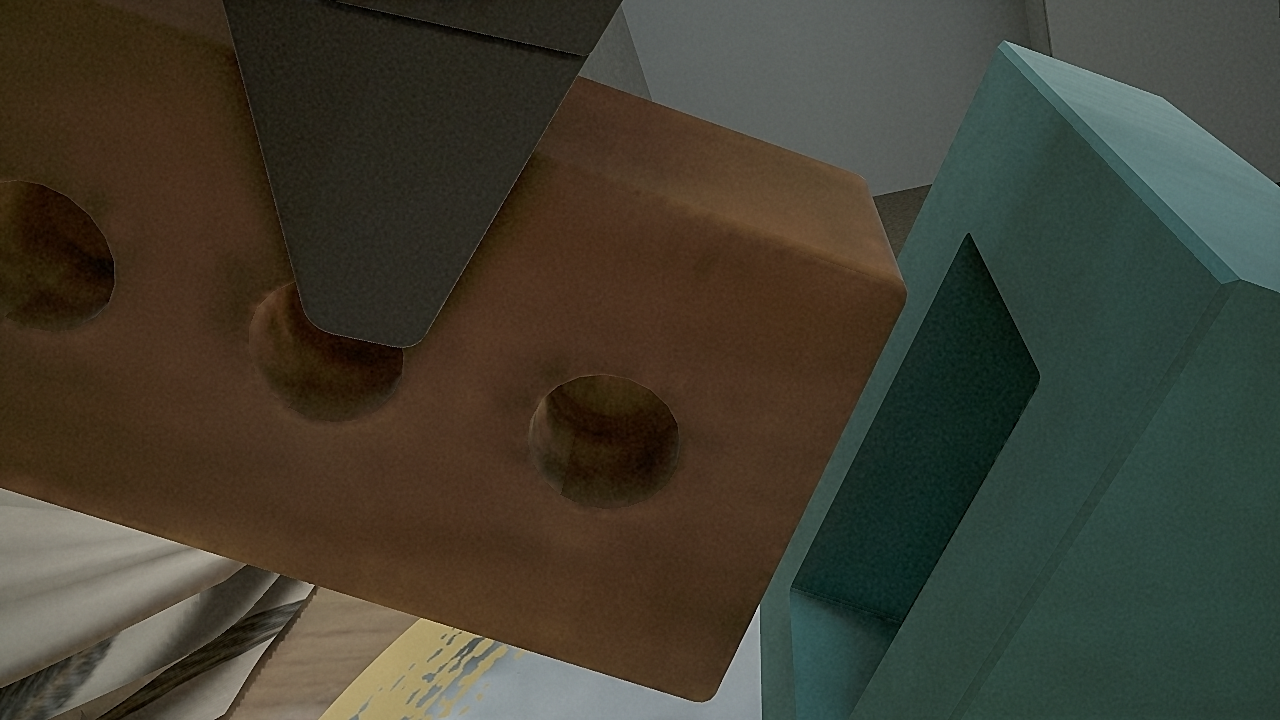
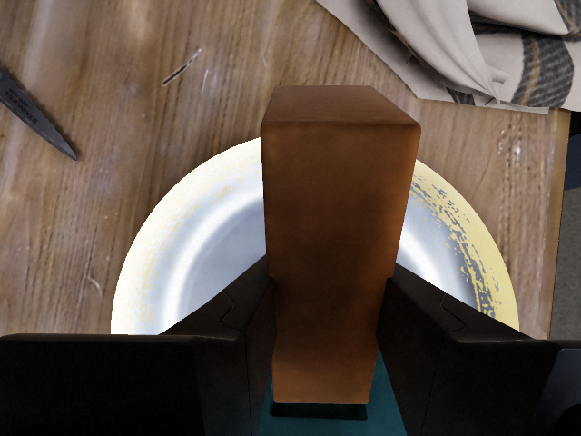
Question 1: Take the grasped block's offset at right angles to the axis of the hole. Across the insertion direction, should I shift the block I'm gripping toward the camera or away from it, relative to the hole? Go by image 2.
I should shift it away from the camera.
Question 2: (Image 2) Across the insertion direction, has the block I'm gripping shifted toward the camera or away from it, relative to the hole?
It has shifted toward the camera.
